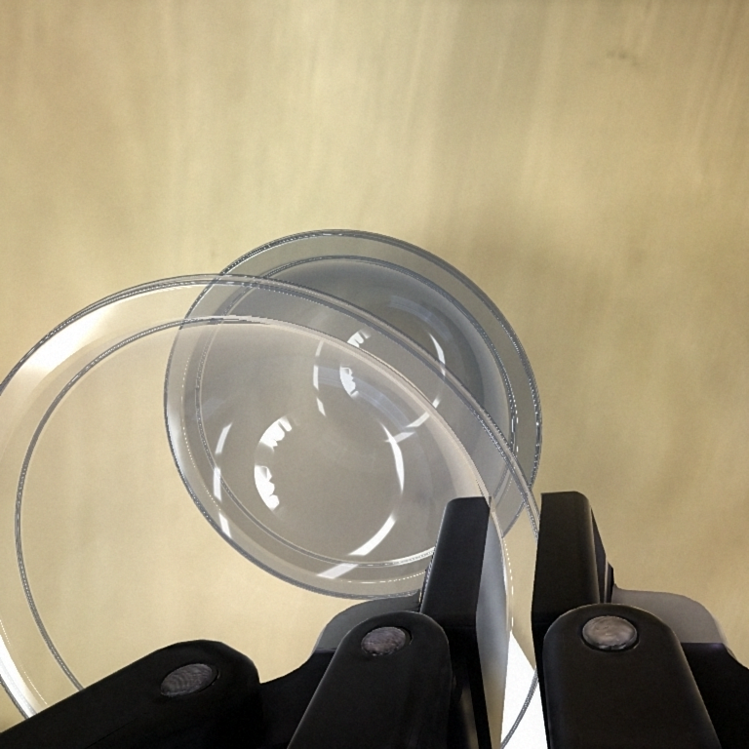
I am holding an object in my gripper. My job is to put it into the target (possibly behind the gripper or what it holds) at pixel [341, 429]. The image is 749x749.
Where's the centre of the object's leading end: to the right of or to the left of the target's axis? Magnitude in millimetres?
0.8 mm right
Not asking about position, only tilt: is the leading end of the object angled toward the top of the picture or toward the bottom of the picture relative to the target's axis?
down
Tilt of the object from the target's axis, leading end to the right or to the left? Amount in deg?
2.1° left
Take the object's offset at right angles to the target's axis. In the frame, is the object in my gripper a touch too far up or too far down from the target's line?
down
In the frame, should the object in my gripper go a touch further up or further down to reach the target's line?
up
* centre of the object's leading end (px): (319, 473)
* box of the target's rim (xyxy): [182, 257, 515, 580]
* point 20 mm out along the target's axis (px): (317, 459)
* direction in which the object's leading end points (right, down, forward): [0.19, -0.21, 0.96]
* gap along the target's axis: 21.4 mm
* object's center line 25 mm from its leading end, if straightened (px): (281, 525)
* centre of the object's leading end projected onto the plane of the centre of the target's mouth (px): (344, 439)
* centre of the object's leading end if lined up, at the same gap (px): (315, 462)
